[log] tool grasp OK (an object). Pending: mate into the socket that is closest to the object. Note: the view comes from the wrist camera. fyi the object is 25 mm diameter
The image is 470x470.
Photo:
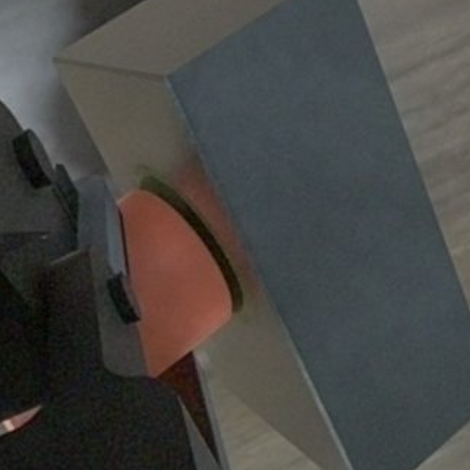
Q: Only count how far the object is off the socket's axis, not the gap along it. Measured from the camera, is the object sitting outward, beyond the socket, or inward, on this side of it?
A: Inward
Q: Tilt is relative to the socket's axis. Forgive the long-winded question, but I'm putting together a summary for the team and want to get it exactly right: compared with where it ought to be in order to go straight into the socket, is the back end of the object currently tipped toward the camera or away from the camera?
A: Toward
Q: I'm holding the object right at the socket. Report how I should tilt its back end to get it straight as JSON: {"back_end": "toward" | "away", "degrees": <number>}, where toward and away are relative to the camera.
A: {"back_end": "away", "degrees": 4}
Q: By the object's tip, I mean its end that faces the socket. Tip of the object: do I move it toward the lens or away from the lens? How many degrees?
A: Toward the lens, 4°
